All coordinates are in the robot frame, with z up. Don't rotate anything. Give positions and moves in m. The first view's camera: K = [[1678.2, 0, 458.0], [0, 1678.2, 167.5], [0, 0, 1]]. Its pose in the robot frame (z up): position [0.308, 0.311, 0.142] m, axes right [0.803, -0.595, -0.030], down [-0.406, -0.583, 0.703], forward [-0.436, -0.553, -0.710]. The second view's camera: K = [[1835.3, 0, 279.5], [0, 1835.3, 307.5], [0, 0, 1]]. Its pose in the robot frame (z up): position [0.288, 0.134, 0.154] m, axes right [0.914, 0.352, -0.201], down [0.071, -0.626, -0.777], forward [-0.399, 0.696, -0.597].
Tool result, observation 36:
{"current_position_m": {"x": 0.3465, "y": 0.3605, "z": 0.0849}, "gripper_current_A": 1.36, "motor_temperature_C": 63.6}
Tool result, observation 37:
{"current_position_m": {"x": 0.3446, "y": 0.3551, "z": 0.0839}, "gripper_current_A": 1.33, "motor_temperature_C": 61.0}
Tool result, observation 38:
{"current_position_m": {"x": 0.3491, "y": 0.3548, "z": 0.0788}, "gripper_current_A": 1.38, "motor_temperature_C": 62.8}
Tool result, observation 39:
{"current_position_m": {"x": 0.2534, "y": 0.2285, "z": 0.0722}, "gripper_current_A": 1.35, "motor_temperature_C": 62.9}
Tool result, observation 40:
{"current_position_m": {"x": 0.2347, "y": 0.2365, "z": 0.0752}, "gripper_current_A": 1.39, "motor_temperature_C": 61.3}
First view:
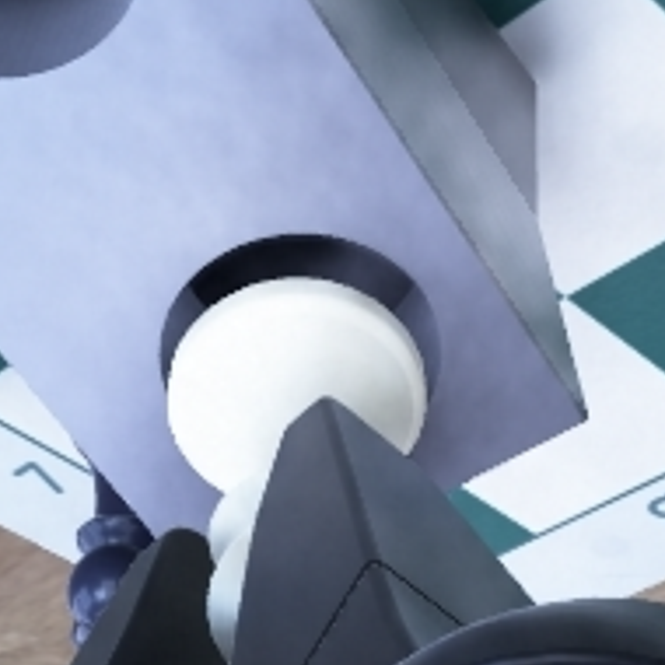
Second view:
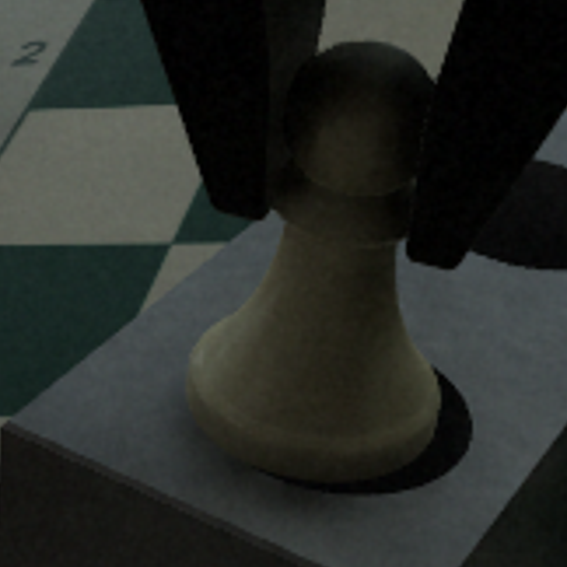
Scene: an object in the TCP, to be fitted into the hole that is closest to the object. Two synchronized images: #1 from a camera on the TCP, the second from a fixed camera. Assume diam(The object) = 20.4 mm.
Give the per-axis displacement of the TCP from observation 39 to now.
{"x": -0.0187, "y": 0.0080, "z": 0.0030}

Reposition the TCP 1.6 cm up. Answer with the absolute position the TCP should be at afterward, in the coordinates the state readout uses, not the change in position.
{"x": 0.2347, "y": 0.2365, "z": 0.0912}

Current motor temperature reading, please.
61.3 C

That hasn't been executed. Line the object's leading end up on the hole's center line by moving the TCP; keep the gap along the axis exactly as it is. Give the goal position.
{"x": 0.2363, "y": 0.2381, "z": 0.0744}
